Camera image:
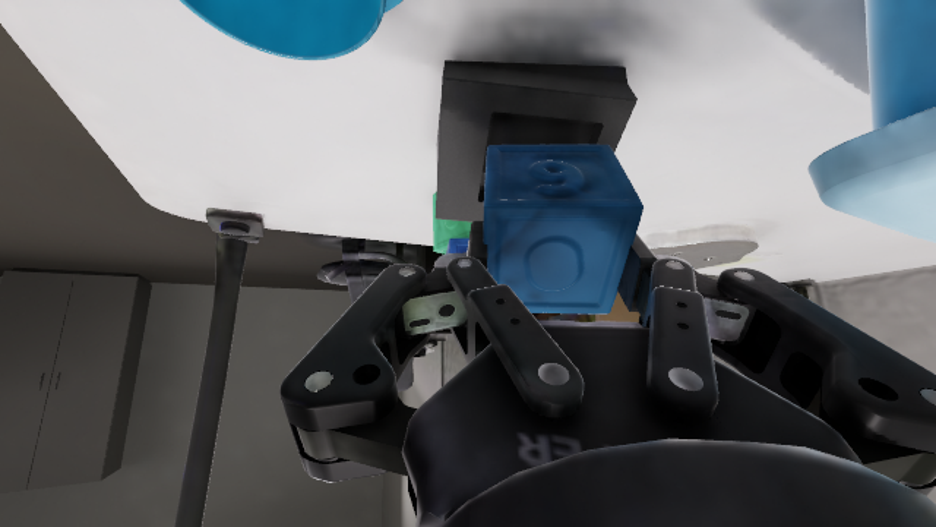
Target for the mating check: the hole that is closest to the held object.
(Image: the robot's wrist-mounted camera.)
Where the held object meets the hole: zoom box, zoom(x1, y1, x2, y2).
zoom(430, 70, 710, 350)
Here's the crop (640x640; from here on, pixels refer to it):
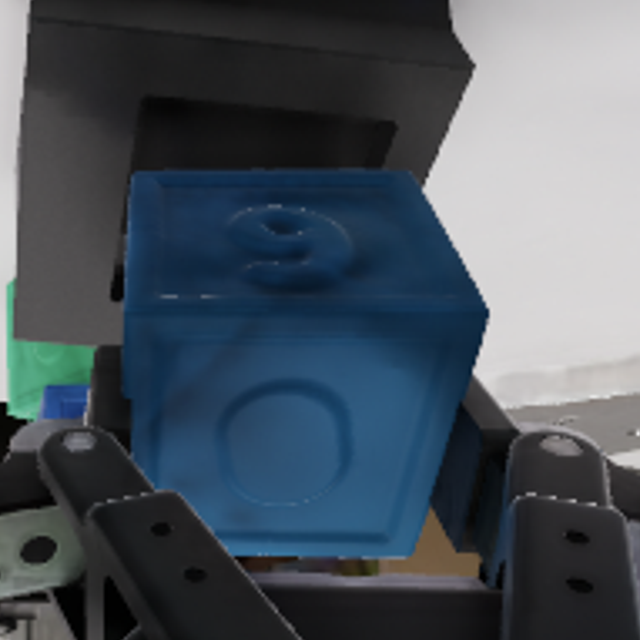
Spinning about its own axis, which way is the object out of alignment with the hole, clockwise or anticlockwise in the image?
It's out anticlockwise.
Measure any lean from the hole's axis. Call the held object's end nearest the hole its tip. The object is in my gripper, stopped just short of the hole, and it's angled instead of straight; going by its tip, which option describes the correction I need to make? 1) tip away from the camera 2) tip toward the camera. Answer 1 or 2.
2
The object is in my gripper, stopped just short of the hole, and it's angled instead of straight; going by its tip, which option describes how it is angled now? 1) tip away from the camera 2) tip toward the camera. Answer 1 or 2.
1
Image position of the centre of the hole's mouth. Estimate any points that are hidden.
[241, 219]
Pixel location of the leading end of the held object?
[256, 288]
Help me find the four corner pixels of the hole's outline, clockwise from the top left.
[140, 93], [400, 121], [322, 321], [109, 301]
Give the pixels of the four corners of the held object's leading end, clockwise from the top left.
[129, 166], [413, 166], [363, 392], [128, 388]
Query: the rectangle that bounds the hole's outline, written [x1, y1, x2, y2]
[109, 93, 400, 321]
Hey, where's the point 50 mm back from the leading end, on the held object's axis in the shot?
[283, 435]
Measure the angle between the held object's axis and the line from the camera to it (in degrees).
30°
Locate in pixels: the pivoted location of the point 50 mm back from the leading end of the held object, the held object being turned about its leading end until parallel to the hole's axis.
[287, 463]
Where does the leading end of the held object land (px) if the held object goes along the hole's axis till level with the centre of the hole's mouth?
[243, 218]
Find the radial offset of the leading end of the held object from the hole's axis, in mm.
0.6 mm
